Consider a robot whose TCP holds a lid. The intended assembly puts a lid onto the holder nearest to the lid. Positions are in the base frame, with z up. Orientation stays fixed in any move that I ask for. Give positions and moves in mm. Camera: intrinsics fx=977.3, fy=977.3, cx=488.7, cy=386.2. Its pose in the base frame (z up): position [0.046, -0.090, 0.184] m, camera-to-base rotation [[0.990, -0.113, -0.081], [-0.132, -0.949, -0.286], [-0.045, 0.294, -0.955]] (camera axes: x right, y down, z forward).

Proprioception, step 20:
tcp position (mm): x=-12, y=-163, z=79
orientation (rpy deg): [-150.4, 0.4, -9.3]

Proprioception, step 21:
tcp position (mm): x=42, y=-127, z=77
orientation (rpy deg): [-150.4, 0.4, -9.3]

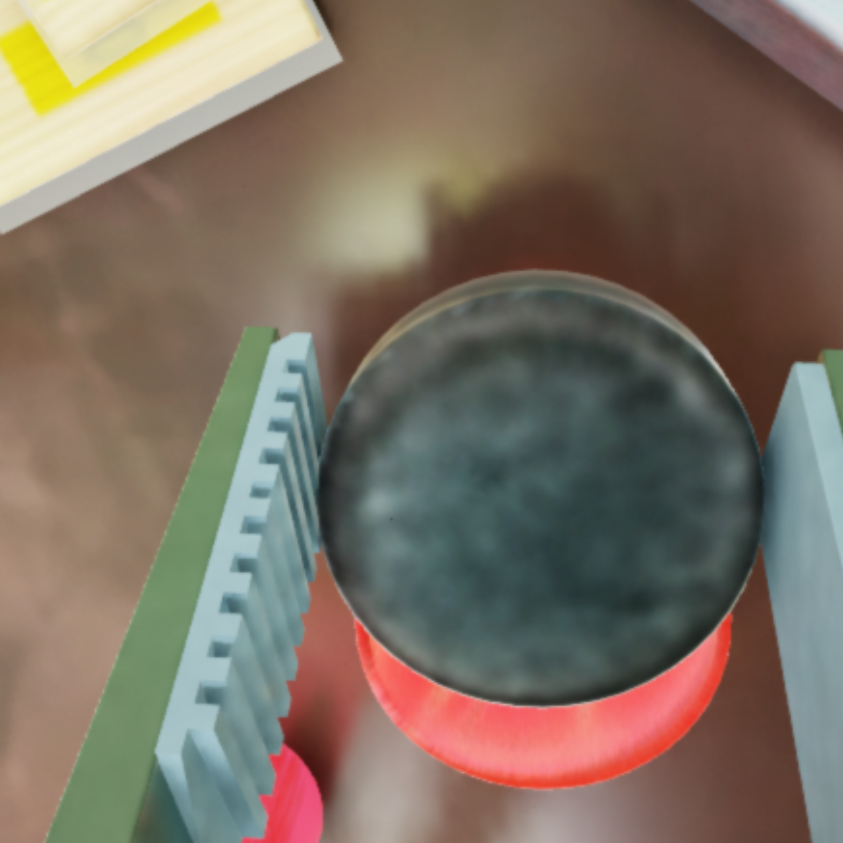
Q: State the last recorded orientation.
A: [-150.4, 0.4, -9.3]

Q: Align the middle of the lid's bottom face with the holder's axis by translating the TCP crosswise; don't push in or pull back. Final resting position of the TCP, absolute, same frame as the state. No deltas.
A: x=40, y=-150, z=77
